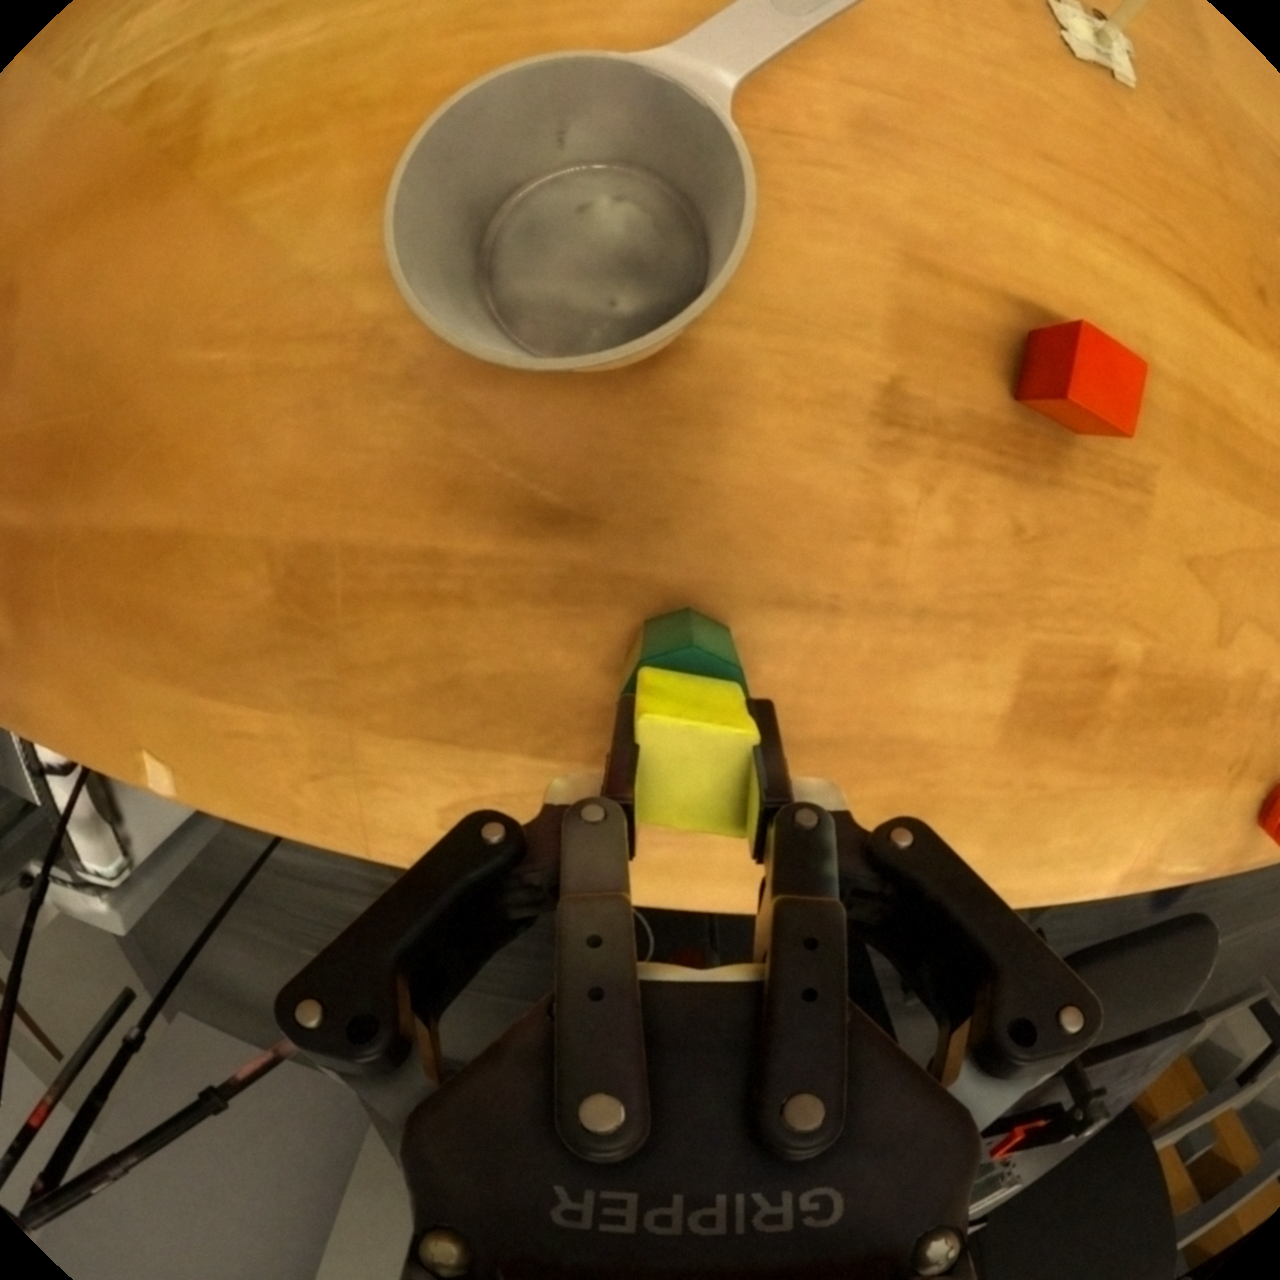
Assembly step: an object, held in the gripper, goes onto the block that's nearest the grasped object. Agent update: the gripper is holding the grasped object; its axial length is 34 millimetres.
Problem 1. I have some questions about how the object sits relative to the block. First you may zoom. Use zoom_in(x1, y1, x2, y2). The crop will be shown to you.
zoom_in(500, 600, 760, 860)
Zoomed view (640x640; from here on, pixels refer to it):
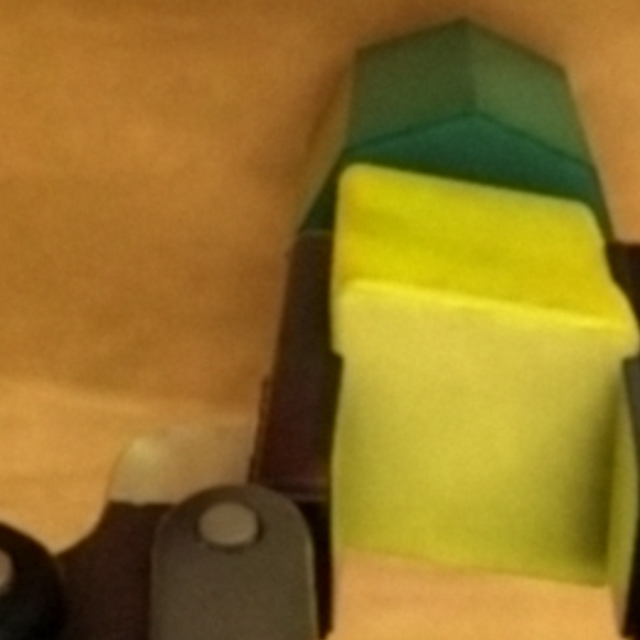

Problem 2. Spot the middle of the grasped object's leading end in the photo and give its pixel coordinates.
(464, 301)

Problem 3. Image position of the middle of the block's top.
(457, 273)

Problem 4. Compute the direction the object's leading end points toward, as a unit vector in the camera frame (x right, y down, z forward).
[0.03, -0.27, 0.96]

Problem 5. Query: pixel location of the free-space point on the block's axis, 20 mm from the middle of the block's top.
(463, 359)

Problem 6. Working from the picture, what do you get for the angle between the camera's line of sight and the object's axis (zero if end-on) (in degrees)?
24

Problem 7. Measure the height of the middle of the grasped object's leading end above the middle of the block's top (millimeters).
3

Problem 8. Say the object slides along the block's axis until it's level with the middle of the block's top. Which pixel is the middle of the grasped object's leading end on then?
(463, 288)

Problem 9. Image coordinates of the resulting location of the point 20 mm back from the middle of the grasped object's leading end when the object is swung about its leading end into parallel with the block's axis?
(470, 391)

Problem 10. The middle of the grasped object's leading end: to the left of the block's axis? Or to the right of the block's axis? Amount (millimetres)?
1 mm right

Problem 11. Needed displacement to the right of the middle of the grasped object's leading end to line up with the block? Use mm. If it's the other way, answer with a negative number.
-1

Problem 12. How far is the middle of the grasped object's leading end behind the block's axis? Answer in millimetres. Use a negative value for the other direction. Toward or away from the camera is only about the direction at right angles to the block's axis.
2

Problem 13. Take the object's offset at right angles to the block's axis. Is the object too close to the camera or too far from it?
Too far

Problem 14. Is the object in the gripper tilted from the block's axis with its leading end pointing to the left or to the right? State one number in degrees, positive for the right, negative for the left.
-1

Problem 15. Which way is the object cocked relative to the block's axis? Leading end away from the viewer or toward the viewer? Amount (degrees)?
4 degrees away

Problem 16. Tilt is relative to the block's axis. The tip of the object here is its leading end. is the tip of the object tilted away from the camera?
yes
